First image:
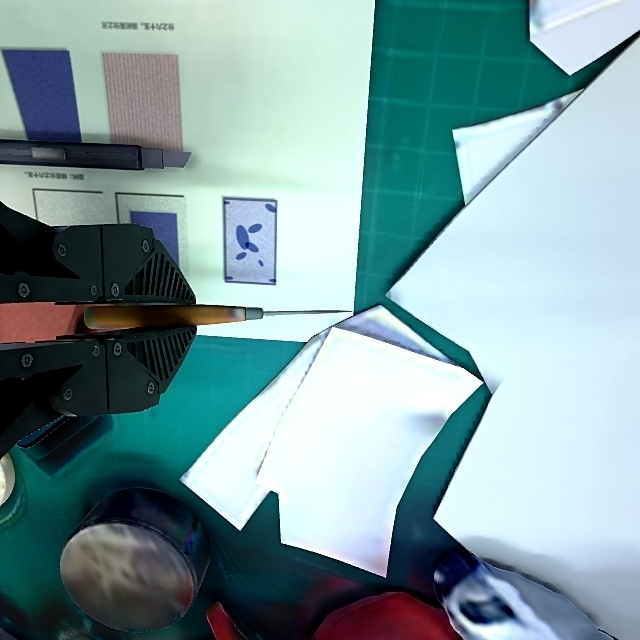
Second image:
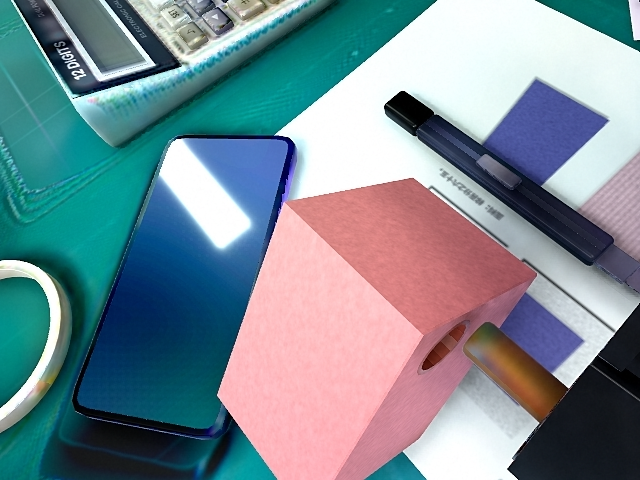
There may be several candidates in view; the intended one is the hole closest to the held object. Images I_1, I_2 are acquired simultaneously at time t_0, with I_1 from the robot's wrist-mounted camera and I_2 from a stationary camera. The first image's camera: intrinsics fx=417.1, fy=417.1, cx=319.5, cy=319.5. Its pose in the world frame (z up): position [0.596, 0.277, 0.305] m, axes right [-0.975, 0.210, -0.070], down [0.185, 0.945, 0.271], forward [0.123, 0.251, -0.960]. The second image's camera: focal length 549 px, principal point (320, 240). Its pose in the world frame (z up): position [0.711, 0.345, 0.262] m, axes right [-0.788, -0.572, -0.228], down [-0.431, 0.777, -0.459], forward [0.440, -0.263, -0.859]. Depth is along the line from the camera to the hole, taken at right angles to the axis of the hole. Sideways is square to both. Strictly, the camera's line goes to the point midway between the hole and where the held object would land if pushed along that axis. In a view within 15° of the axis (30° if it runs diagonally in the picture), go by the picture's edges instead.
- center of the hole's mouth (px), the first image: (85, 331)
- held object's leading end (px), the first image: (88, 317)
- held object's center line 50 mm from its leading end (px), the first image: (191, 315)
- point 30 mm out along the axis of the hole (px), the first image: (144, 334)
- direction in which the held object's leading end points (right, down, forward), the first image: [-1.00, 0.02, -0.05]
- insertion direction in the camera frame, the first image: [-1.00, -0.05, 0.06]
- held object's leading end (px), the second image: (473, 334)
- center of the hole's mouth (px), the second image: (444, 347)
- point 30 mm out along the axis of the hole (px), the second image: (536, 435)
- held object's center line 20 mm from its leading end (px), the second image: (535, 389)
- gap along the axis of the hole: 3 mm
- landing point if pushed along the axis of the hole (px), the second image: (464, 326)
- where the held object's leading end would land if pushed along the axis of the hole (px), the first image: (82, 317)
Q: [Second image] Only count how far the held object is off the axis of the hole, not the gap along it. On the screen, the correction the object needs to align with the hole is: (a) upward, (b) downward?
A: (b) downward
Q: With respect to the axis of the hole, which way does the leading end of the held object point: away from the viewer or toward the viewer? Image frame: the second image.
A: toward
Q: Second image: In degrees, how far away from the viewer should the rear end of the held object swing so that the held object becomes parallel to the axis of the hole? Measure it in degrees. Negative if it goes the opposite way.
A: -8
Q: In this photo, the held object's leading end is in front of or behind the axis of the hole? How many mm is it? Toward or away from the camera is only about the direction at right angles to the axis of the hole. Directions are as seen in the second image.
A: 0 mm
